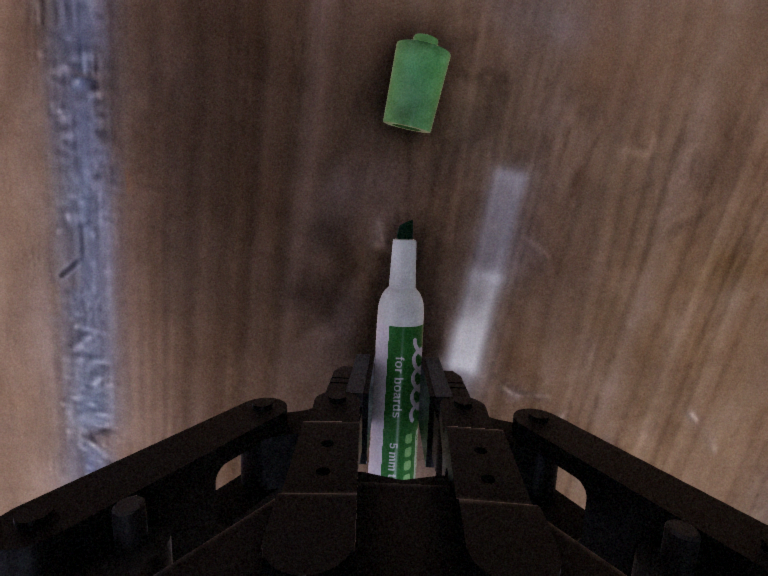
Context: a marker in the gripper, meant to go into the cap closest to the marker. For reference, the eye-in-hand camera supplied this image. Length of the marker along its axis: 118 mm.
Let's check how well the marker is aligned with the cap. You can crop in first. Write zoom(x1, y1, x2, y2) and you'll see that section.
zoom(280, 70, 520, 310)
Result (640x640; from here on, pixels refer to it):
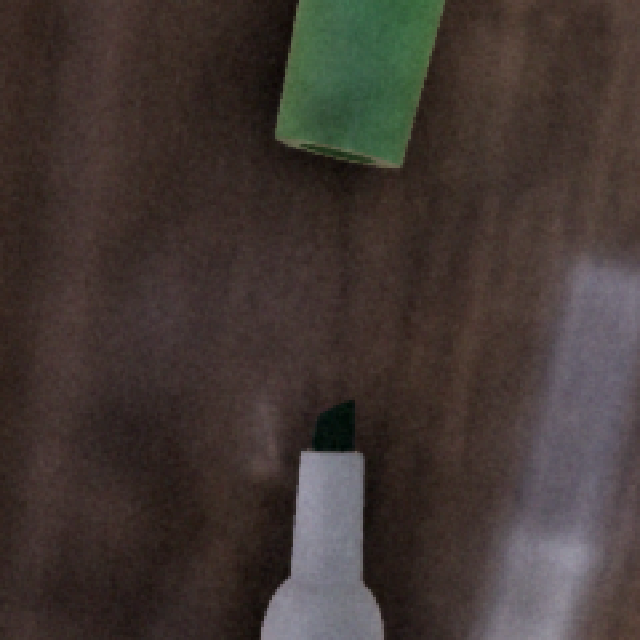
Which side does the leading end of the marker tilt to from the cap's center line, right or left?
Left
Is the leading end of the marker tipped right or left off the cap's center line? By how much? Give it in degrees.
9.9° left
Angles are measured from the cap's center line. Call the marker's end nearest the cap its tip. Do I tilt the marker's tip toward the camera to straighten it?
Yes.
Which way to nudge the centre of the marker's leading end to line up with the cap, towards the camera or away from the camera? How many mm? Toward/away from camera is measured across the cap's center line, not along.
Hard to tell from this view: somewhere between 5.0 mm towards and 10.0 mm away. A closer look or another angle would help.
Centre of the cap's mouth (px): (337, 153)
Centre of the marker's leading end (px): (342, 399)
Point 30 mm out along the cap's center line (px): (284, 397)
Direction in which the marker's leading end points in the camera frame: [0.05, -0.99, -0.15]
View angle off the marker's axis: 89.4°
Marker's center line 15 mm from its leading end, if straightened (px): (315, 513)
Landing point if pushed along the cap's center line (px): (396, 165)
